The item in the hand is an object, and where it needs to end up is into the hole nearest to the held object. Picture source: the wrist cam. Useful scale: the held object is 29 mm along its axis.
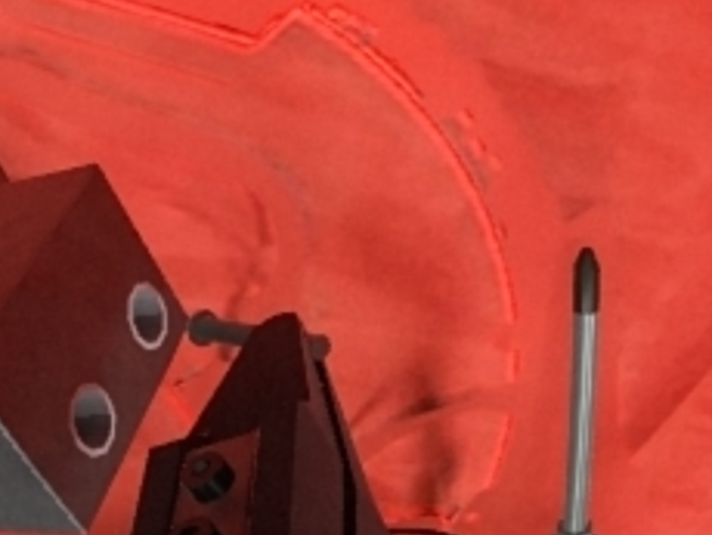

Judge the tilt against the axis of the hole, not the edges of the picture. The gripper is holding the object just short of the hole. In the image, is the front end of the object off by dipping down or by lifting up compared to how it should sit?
up
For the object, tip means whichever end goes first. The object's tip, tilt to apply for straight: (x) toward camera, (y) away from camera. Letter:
x
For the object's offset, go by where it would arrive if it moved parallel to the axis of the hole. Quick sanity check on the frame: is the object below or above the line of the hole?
Below
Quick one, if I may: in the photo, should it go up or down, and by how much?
Up, 2.9 mm
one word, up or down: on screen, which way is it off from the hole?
down
